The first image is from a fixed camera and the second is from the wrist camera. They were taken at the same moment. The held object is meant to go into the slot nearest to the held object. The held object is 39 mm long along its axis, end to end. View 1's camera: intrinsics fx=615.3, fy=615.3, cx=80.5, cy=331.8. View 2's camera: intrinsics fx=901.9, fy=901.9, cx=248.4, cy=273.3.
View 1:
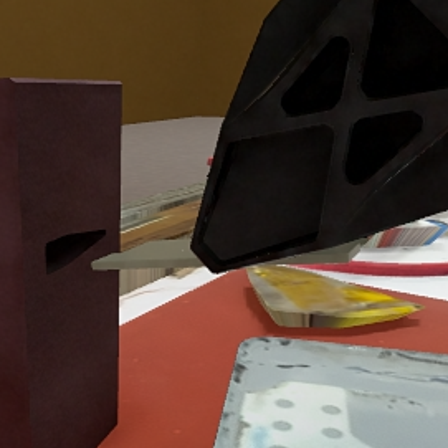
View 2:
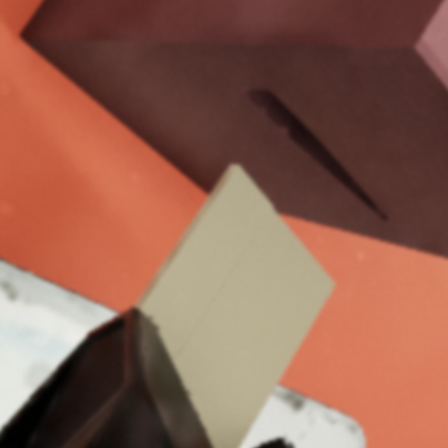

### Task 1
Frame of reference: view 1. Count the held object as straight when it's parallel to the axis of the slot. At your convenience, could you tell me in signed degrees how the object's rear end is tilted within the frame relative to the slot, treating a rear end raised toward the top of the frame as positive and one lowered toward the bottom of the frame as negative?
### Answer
+7°
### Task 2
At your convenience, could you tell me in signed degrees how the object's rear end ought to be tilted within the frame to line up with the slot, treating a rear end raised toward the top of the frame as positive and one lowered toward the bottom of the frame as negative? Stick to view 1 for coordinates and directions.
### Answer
-7°
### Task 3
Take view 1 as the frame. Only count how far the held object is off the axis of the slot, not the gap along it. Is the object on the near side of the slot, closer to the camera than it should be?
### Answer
No
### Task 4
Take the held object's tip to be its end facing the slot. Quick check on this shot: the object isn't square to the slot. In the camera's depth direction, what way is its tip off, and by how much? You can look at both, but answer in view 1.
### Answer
Away from the camera, 10°
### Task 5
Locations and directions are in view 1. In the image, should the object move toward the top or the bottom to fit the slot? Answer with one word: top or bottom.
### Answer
top
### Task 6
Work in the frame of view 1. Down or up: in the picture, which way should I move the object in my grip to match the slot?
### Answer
up
